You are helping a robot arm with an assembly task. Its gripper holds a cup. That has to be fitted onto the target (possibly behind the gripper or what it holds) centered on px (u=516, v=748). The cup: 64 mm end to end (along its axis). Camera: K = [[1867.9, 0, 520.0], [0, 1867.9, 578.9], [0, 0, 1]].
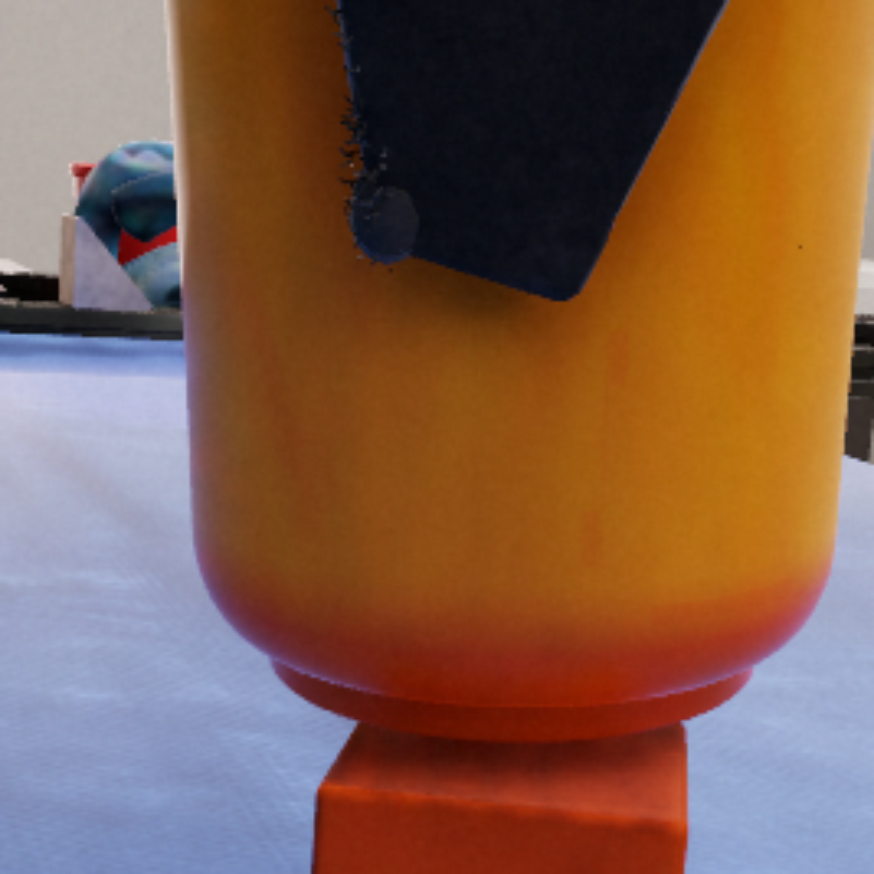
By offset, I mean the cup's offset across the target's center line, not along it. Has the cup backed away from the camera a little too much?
Yes
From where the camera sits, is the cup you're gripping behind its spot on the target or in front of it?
Behind
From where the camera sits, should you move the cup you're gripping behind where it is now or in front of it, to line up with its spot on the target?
In front
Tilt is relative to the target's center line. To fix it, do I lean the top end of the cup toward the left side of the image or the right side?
Right side
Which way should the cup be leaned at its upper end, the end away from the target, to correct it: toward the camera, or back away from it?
Back away from it
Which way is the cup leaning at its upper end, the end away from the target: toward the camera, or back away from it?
Toward the camera
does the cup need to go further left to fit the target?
no
